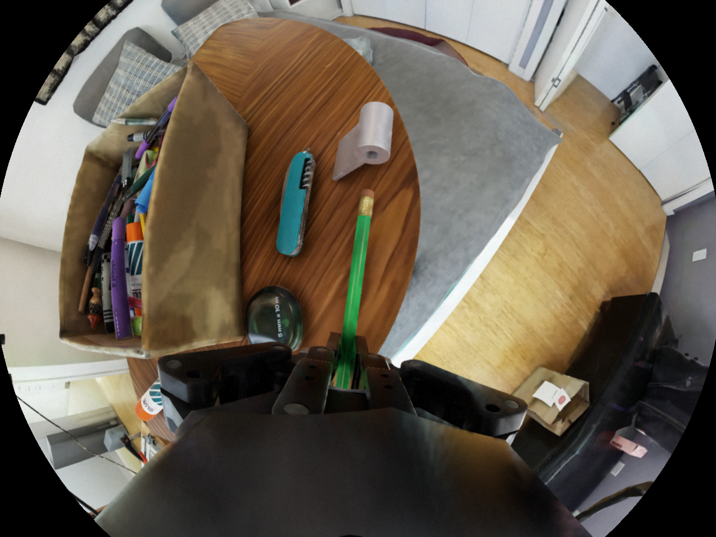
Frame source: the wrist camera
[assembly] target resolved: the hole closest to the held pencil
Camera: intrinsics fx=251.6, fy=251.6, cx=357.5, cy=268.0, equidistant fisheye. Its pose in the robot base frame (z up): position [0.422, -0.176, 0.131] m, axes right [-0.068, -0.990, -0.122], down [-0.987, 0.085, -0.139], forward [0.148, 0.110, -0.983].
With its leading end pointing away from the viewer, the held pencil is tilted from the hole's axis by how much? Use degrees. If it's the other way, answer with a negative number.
-1
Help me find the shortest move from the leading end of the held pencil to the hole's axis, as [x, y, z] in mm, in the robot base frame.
[0.0, -0.2, 3.7]
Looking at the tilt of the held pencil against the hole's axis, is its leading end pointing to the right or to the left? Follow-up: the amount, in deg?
0°
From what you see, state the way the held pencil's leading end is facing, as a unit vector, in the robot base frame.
[0.98, -0.20, 0.01]
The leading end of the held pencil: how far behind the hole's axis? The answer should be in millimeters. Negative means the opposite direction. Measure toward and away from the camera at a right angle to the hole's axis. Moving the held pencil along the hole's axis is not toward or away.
3.7
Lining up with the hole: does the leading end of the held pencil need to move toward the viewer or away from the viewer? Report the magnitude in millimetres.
toward, 3.7 mm
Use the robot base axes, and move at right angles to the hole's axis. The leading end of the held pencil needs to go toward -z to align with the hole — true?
no
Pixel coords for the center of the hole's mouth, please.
(371, 155)
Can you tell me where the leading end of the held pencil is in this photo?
(368, 190)
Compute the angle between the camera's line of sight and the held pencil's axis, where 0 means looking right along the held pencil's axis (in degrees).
66°
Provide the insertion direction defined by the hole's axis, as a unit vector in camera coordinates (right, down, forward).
[0.12, -0.98, 0.12]
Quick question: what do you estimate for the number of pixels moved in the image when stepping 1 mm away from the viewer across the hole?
0.8
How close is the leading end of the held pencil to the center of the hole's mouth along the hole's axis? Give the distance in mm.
26.5 mm
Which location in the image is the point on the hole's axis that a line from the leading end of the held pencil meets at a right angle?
(367, 188)
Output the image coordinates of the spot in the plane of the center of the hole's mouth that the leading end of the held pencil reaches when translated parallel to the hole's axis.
(371, 158)
